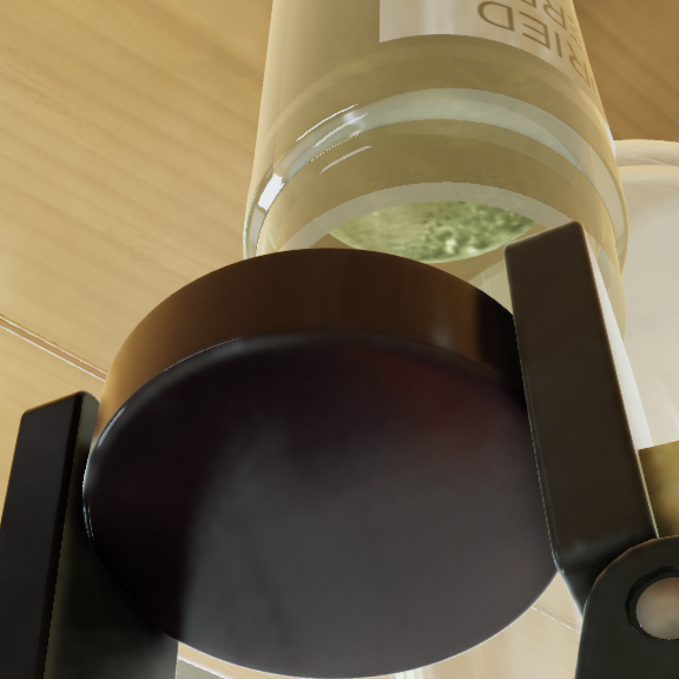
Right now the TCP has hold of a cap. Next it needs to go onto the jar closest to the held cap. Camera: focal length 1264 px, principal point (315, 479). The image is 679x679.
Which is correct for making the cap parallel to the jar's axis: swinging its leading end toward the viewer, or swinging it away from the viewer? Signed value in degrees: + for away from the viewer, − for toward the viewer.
-6

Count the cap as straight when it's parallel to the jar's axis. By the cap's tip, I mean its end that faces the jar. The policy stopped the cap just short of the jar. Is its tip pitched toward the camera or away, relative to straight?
Its tip is pitched away from the camera.

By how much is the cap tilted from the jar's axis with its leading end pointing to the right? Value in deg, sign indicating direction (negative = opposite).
-1

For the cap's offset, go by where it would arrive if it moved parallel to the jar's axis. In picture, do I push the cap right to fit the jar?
Yes

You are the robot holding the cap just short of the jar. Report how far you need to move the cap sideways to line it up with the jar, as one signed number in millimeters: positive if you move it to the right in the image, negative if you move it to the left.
+10.4 mm
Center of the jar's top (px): (435, 336)
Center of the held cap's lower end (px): (330, 441)
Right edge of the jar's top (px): (625, 336)
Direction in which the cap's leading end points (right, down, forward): [0.02, -0.69, 0.73]
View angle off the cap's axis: 42 degrees

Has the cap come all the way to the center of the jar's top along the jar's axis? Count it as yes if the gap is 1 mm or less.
No
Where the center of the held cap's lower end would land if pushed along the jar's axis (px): (335, 334)
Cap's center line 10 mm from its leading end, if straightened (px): (326, 523)
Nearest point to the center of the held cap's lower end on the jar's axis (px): (438, 443)
